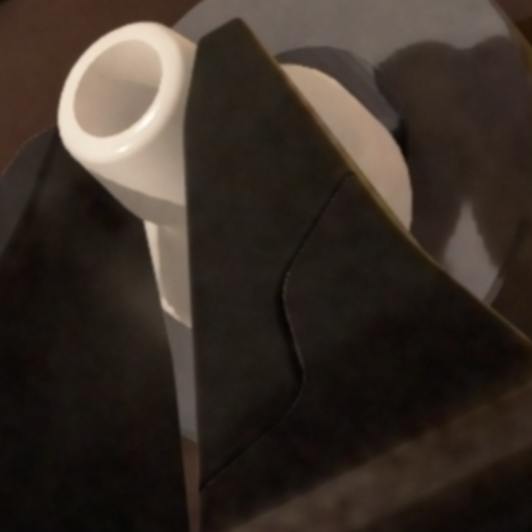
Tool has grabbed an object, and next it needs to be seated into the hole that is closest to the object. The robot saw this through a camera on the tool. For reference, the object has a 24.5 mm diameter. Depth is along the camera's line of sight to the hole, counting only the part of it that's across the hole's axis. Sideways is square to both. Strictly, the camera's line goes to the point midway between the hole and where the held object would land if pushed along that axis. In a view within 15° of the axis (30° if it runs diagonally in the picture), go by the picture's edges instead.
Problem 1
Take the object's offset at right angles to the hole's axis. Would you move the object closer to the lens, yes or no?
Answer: No
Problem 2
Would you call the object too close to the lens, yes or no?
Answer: Yes
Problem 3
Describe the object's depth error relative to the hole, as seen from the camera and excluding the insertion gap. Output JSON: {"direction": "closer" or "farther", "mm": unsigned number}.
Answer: {"direction": "closer", "mm": 7.3}
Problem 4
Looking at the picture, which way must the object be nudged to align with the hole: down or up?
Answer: Up
